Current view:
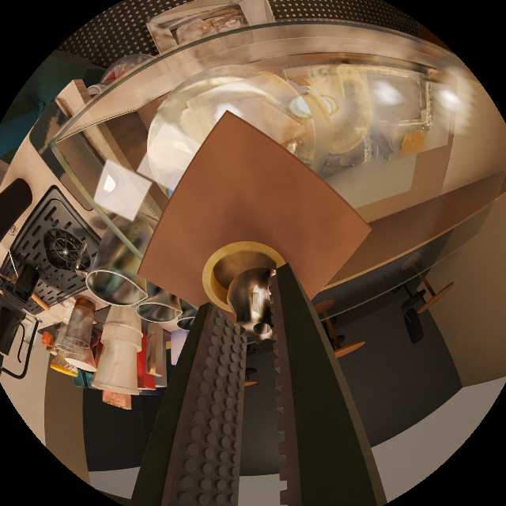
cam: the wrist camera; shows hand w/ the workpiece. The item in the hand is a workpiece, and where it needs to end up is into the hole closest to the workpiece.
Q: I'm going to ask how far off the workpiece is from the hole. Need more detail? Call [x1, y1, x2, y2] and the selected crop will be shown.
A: [190, 210, 350, 370]
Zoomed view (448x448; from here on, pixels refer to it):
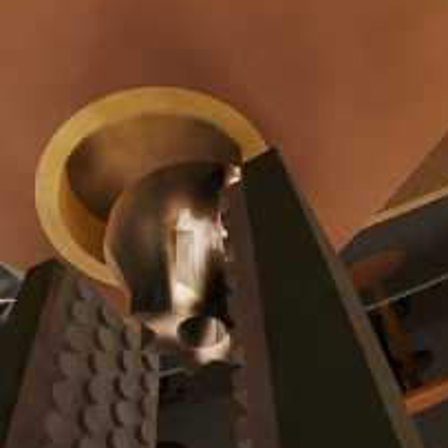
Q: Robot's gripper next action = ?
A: Swing the workpiece's back end 5.5° to the right, pivoting on its leading end. Move the workpiece 5 mm to the left and 5 mm nearer to the camera. Then slide it straight in.
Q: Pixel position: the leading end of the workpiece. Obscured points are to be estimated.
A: [198, 241]
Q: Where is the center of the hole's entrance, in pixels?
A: [156, 201]
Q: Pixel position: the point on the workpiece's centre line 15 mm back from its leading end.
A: [200, 315]
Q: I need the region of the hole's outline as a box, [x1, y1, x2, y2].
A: [57, 110, 254, 275]
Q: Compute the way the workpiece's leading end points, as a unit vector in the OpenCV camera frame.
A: [0.02, -0.43, 0.90]
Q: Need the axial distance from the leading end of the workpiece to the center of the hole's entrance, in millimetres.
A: 4 mm
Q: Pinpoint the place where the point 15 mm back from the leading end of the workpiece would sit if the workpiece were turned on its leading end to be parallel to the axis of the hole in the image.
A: [211, 314]
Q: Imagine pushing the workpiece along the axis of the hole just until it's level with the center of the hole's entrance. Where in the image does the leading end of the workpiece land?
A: [196, 224]
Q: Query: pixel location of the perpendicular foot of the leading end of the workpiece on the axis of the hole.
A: [157, 217]
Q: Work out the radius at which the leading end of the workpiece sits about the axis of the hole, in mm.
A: 7 mm
